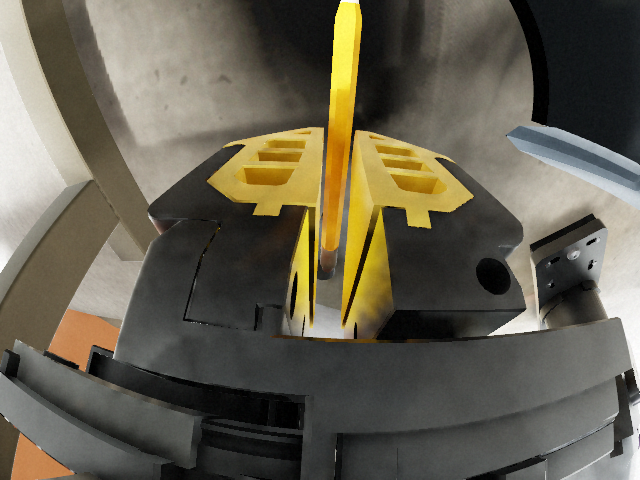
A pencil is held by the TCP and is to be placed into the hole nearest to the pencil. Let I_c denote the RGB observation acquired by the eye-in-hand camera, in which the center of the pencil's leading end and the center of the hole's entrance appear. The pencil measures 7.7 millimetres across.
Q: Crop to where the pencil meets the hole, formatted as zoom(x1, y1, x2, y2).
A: zoom(270, 190, 370, 290)
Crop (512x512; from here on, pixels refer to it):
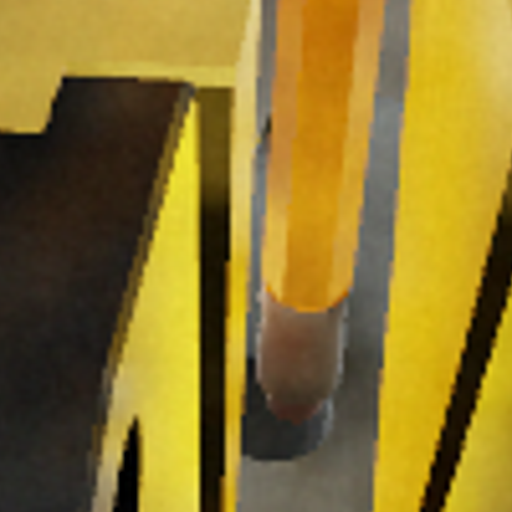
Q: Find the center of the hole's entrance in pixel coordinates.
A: (267, 407)
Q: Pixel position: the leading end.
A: (295, 402)
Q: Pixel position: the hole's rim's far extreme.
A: (277, 356)
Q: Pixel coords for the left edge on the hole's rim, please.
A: (201, 395)
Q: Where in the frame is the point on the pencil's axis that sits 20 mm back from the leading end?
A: (309, 245)
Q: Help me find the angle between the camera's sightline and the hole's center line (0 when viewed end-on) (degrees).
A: 37.5
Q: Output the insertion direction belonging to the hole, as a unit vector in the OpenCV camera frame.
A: [-0.09, 0.68, 0.73]
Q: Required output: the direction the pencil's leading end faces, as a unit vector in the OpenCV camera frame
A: [-0.04, 0.74, 0.68]
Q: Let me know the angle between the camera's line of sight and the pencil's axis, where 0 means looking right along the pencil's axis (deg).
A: 41.8
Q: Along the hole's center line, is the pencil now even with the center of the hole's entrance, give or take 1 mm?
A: yes
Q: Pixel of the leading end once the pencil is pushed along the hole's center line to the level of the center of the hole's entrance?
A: (294, 404)
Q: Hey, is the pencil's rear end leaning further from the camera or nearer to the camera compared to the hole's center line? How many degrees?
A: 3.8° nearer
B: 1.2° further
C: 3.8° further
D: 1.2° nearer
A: C
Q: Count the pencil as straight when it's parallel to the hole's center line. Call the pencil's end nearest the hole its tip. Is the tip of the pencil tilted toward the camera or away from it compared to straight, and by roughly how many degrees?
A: Toward the camera, 3.8°
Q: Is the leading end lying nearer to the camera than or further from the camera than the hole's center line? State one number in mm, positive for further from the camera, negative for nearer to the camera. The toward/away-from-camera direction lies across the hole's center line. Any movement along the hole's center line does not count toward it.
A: 0.9
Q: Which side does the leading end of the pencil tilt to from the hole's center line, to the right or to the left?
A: right
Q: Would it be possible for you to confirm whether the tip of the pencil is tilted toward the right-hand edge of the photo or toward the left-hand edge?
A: It is tilted toward the right-hand edge.
